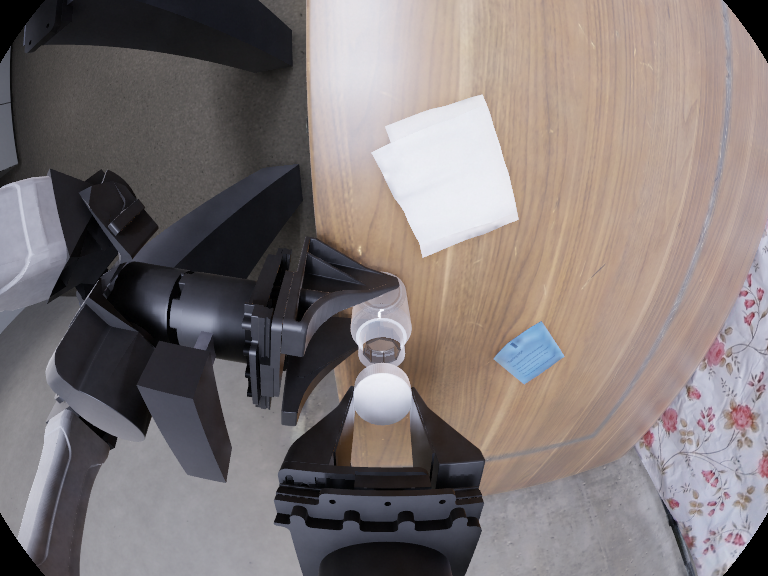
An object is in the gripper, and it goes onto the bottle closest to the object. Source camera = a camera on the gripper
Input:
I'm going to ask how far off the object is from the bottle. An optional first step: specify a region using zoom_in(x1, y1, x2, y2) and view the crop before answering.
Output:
zoom_in(320, 310, 440, 430)
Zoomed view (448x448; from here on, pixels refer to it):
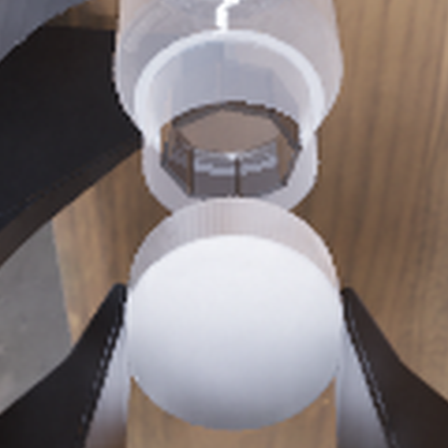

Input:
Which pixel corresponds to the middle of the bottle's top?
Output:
(230, 157)

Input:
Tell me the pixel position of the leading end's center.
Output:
(232, 293)

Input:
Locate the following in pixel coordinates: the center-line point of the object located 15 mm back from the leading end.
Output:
(233, 330)

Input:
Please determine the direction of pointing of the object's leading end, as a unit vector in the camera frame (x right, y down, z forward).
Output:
[-0.01, -0.11, 0.99]

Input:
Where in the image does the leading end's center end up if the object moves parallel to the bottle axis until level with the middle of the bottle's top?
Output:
(230, 205)

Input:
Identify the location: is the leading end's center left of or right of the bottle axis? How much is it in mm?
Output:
Left, 0.4 mm

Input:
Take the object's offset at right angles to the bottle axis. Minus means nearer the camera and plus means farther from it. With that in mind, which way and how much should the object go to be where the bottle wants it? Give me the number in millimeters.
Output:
-12.8 mm

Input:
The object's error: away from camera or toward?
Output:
Away from the camera.

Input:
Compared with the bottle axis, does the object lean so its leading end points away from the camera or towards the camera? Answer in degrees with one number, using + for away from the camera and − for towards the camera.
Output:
26

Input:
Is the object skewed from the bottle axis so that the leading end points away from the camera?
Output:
Yes
